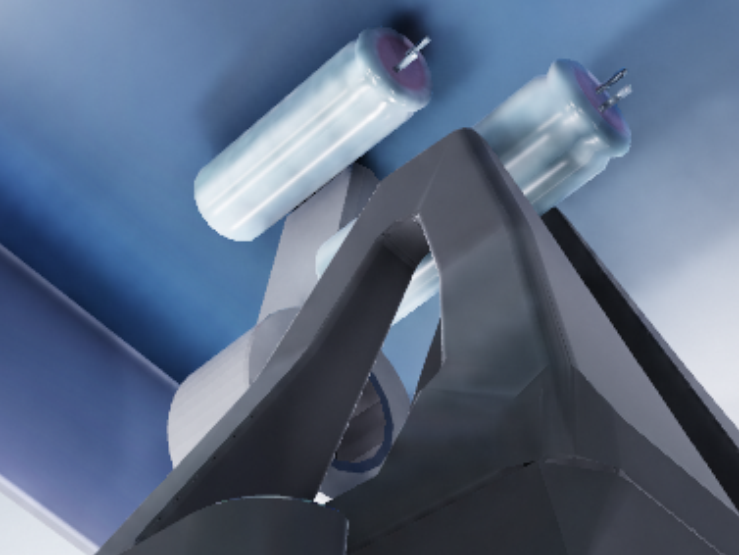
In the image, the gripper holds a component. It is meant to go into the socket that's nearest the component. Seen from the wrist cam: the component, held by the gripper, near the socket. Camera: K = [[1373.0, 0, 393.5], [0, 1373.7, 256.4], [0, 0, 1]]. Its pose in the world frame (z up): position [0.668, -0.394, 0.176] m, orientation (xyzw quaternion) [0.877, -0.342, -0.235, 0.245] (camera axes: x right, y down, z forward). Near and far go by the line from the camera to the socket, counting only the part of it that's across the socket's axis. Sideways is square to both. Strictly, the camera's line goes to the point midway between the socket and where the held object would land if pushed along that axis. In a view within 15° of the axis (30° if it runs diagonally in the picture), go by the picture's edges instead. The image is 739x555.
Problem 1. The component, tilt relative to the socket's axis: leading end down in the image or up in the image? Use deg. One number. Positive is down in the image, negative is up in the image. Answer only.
1
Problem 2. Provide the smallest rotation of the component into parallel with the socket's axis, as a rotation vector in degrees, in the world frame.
[0, -12, 3]
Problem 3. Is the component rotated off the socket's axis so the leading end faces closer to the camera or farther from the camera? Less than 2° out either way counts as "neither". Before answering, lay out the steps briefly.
Leading end at (348, 291)
30 mm back along its center line: (529, 153)
If it were straight, that would be at (514, 168)
The difference has a component of 26.8 px farther from the camera
At about 4.13 px/mm, that's 26.8 / 4.13 = 6.5 mm
Its back end leans asin(6.5 / 30) = 13° that way, so its leading end points closer to the camera
Answer: closer
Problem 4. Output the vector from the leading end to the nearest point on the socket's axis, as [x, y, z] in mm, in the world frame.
[0.0, -9.2, 6.4]
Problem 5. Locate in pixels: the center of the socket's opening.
(336, 403)
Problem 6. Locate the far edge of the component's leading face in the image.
(367, 280)
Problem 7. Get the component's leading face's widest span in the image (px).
106
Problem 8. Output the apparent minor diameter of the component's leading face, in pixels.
45
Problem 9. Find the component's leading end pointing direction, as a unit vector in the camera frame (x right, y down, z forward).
[-0.73, 0.56, 0.39]
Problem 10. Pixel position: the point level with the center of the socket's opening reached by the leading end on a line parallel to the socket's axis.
(299, 327)
